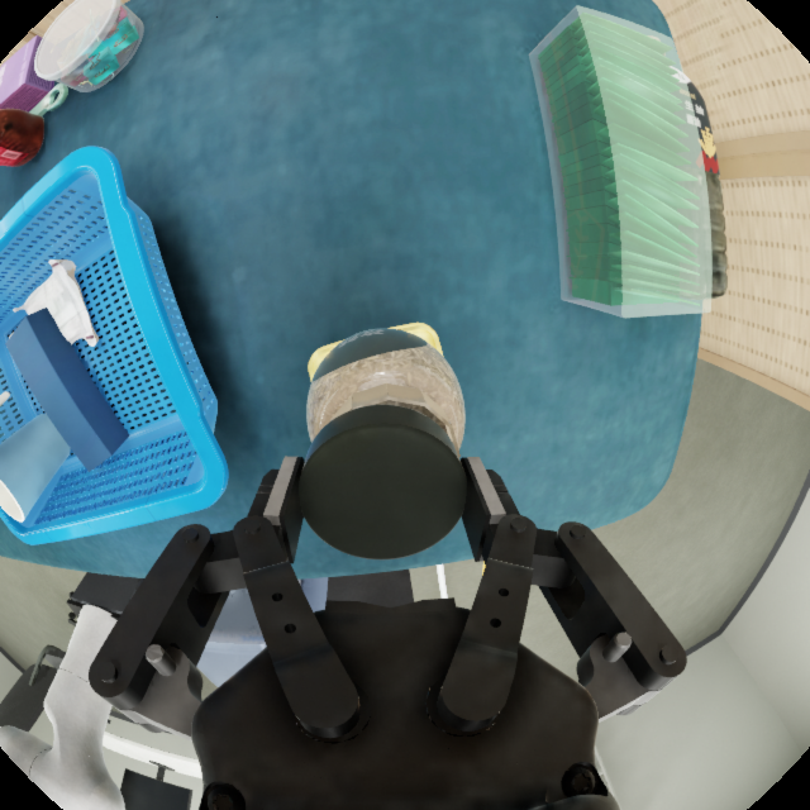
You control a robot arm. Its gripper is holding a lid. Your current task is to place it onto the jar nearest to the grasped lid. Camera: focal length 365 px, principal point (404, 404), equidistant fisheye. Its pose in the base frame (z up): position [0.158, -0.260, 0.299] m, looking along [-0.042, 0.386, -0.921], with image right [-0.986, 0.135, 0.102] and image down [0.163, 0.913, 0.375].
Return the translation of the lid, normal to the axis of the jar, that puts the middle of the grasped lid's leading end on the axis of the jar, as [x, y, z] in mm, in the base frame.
[-5.1, -4.4, 0.0]

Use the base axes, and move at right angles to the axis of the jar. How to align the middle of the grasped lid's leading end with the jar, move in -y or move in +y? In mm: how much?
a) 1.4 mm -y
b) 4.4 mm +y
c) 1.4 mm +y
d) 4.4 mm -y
d

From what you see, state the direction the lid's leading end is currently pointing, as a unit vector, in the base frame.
[-0.02, -0.01, -1.00]

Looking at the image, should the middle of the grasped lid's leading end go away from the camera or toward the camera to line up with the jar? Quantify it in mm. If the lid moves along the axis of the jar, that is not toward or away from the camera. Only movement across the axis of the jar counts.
Toward, 4.7 mm

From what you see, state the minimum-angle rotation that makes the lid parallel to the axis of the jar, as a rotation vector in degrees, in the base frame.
[0, -1, 0]

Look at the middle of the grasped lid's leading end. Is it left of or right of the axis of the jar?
Left

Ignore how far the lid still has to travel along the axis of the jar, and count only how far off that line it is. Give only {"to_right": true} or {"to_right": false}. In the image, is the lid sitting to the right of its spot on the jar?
{"to_right": false}

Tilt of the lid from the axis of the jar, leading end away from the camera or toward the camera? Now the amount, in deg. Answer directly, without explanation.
Toward, 1°

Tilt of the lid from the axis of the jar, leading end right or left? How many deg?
Right, 1°
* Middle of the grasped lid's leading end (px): (382, 474)
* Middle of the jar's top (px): (392, 461)
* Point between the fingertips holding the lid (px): (382, 479)
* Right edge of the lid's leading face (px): (457, 465)
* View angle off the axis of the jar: 31°
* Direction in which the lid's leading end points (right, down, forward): [-0.08, -0.39, 0.92]
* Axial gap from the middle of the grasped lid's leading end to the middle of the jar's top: 1.2 mm
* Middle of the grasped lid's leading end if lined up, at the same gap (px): (392, 463)
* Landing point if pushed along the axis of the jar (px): (381, 472)
